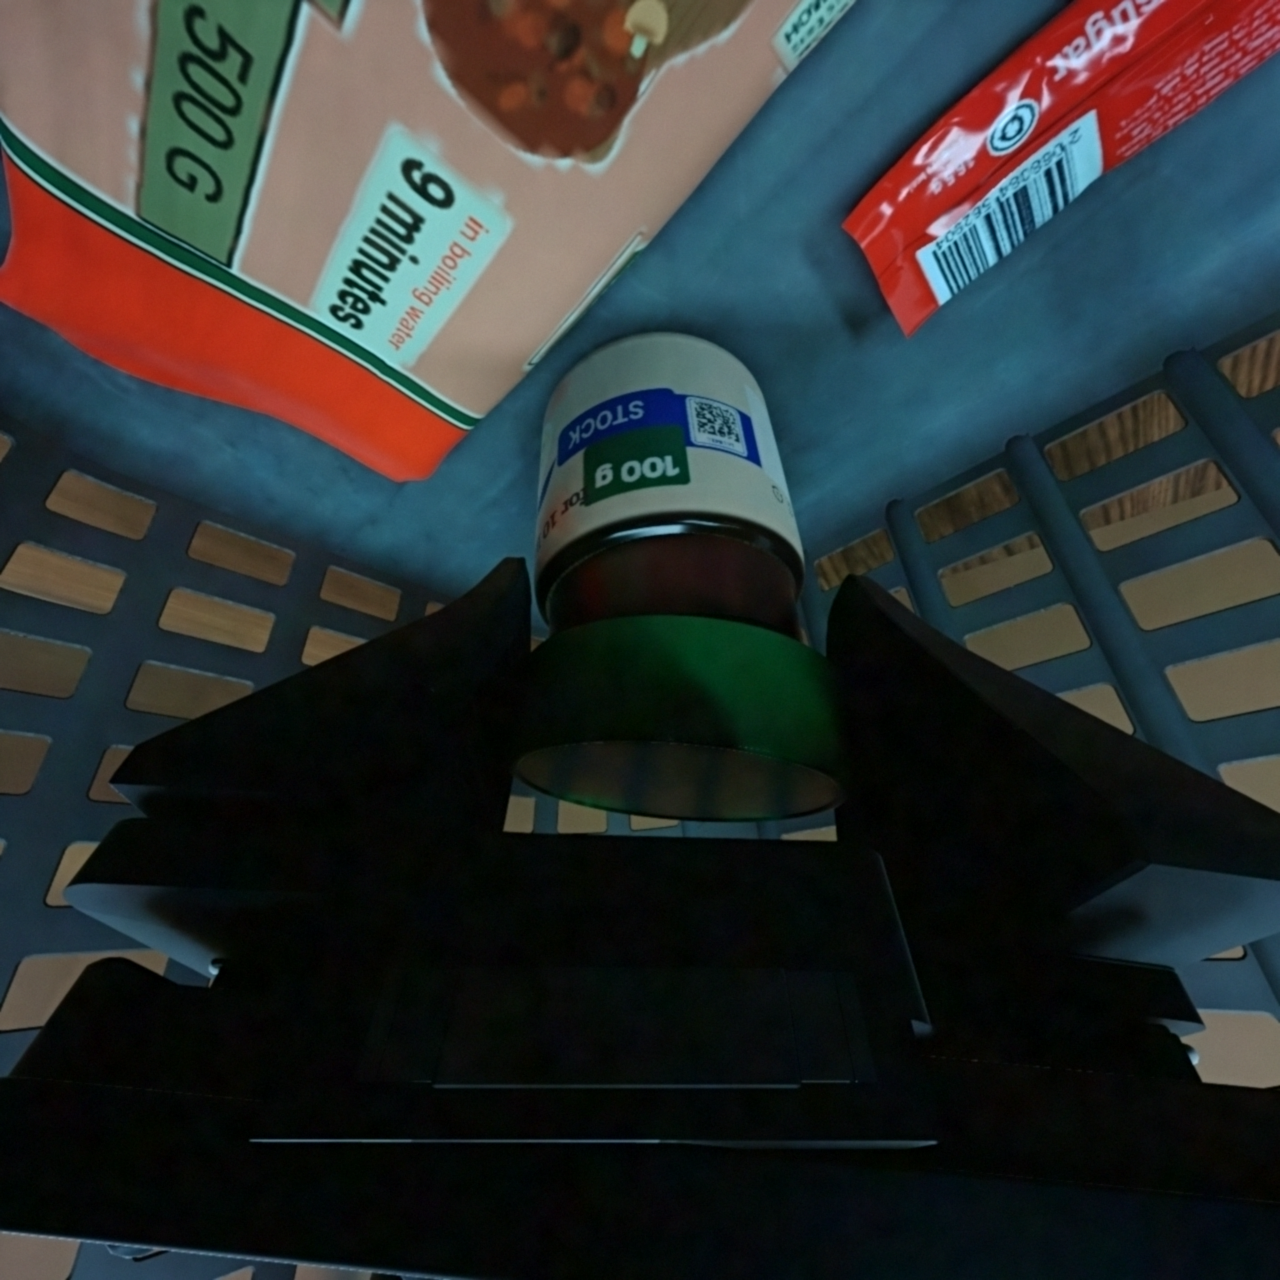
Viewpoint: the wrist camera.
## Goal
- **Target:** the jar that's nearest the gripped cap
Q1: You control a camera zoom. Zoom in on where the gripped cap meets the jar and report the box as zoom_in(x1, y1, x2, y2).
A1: zoom_in(390, 300, 880, 790)
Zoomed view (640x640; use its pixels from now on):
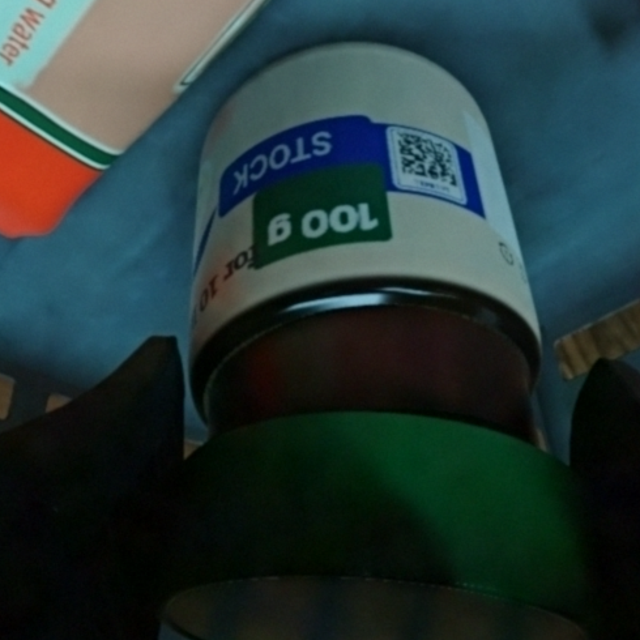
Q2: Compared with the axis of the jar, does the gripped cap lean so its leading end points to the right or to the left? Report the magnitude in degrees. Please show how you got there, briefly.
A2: Leading end at (378, 513)
10 mm back along its center line: (374, 572)
If it were straight, that would be at (384, 573)
The difference has a component of 9.0 px to the left
At about 6.42 px/mm, that's 9.0 / 6.42 = 1.4 mm
Its rear end leans asin(1.4 / 10) = 8° that way, so its leading end points to the right
Answer: 8° right
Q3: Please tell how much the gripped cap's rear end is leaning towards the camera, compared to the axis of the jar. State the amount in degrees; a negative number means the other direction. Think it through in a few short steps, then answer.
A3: If it were straight, the gripped cap would be seen about 68° from end-on
It's seen about 68° from end-on
Its rear end leans 68 - 68 = 0°
Answer: 0
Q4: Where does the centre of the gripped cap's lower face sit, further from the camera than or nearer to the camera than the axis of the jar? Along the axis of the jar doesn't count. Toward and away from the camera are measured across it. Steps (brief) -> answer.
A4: Leading end at (378, 513), jar at (373, 493)
Gap along the axis ≈ 7.0 mm
Pushed straight on, it lands at (374, 474)
Its miss has a component of 19.4 px nearer to the camera
Scale that way ≈ 2.36 px/mm
Offset = 19.4 / 2.36 = 8.2 mm
Answer: nearer
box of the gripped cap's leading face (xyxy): [176, 410, 593, 576]
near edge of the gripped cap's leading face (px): (370, 409)
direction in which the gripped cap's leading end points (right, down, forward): [0.09, -0.88, 0.46]
